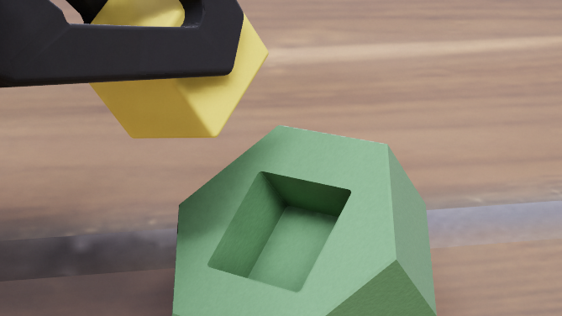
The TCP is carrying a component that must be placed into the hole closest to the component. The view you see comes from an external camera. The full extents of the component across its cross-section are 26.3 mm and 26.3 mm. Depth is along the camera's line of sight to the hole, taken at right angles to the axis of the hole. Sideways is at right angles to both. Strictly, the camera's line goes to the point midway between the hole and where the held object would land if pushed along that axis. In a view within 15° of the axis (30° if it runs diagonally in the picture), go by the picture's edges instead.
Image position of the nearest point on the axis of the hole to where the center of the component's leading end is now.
(215, 152)

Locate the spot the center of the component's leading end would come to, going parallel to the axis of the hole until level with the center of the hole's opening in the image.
(262, 174)

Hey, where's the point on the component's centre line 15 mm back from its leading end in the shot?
(166, 48)

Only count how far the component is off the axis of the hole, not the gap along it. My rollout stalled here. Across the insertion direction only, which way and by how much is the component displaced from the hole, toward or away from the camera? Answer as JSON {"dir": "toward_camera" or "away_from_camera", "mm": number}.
{"dir": "away_from_camera", "mm": 17}

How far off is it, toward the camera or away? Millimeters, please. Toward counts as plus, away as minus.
-17 mm

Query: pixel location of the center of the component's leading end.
(200, 97)

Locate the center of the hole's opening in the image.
(278, 228)

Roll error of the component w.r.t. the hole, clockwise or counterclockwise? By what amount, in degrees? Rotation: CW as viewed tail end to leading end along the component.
6° counterclockwise

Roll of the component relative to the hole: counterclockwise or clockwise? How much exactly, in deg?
6° counterclockwise

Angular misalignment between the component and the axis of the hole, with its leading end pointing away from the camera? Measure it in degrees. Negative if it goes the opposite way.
-9

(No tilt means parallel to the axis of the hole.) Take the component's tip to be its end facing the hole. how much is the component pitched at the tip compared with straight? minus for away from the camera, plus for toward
+9°

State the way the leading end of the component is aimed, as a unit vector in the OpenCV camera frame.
[0.48, 0.66, 0.58]

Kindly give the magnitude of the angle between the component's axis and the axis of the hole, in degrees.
10
